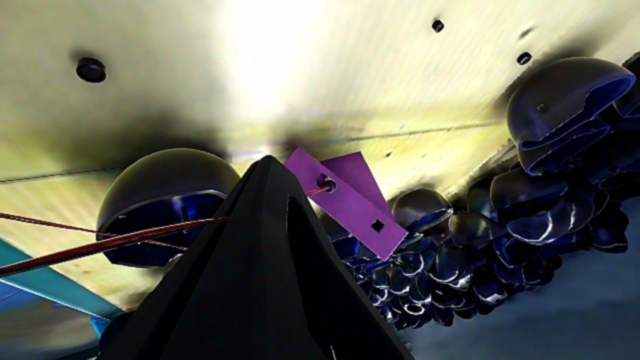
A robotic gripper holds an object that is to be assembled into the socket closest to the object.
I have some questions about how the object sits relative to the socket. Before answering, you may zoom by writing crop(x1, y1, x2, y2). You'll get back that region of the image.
crop(280, 150, 380, 250)
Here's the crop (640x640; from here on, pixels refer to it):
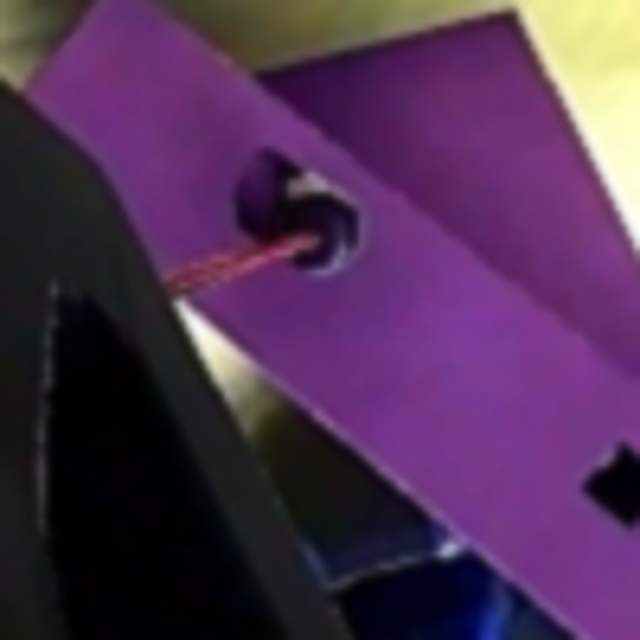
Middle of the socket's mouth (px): [272, 200]
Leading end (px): [327, 224]
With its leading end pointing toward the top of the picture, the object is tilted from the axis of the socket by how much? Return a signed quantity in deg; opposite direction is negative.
14
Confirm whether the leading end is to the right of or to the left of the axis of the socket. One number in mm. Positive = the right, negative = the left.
4.9
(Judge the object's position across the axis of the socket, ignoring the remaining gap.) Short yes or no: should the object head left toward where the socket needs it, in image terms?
Yes
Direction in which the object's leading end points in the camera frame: [0.28, -0.05, 0.96]
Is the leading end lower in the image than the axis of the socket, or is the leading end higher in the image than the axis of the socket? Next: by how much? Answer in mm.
2.8 mm lower
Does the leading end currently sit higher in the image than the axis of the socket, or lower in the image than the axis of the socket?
Lower
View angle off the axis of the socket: 15 deg
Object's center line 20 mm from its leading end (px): [251, 245]
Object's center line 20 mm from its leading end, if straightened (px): [278, 170]
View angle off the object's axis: 15 deg
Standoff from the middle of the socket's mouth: 3.7 mm
